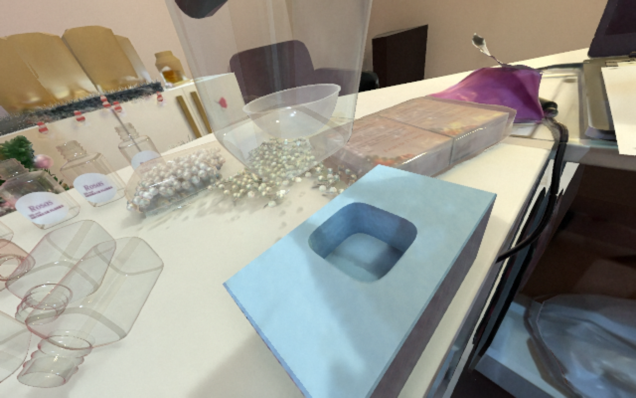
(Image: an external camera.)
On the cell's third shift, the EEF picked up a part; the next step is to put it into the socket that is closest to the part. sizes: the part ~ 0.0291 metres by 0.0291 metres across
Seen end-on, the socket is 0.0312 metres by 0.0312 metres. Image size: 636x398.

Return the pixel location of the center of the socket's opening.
[360, 234]
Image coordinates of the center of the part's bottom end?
[284, 140]
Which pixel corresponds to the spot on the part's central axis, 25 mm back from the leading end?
[272, 25]
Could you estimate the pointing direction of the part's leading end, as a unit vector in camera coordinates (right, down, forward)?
[-0.03, 0.65, 0.76]
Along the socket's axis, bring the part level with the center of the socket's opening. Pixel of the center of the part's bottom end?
[311, 239]
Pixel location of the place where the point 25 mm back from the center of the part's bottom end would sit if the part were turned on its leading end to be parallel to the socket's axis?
[251, 24]
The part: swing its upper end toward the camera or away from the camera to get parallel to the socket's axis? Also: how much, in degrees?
away, 15°
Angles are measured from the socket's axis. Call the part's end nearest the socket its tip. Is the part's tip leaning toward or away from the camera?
It's leaning away from the camera.
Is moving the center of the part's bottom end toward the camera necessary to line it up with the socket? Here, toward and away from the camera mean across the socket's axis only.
yes
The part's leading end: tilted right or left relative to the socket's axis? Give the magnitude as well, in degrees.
left, 10°
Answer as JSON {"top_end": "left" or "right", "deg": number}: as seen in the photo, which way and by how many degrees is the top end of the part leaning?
{"top_end": "right", "deg": 10}
